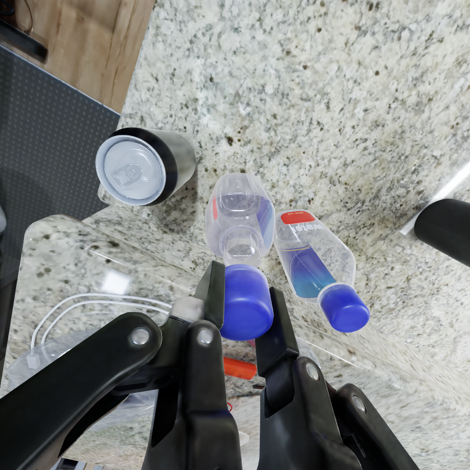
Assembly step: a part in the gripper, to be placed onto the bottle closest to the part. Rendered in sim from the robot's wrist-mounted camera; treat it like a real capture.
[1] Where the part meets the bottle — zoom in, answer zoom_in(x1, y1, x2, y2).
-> zoom_in(160, 200, 300, 340)
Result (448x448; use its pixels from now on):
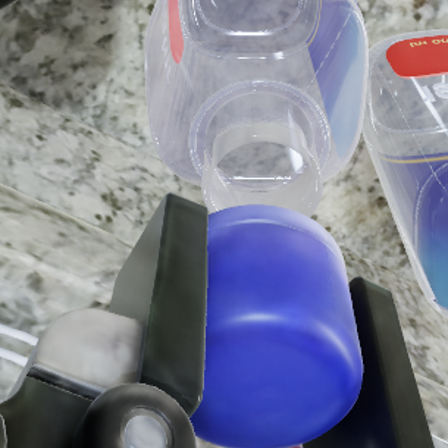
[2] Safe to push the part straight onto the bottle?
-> No. Tilt the part's rear end 4° to the near side, pivoting on its leading end. Shift the part 2 mm right. Then guide it straight on.
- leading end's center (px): (254, 275)
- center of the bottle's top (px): (262, 187)
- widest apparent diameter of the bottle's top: 122 px
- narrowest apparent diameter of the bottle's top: 104 px
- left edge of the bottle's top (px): (201, 190)
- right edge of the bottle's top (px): (323, 184)
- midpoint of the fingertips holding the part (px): (251, 276)
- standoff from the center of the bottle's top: 27 mm
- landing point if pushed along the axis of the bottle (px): (251, 190)
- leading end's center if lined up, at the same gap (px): (267, 272)
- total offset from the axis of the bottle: 2 mm
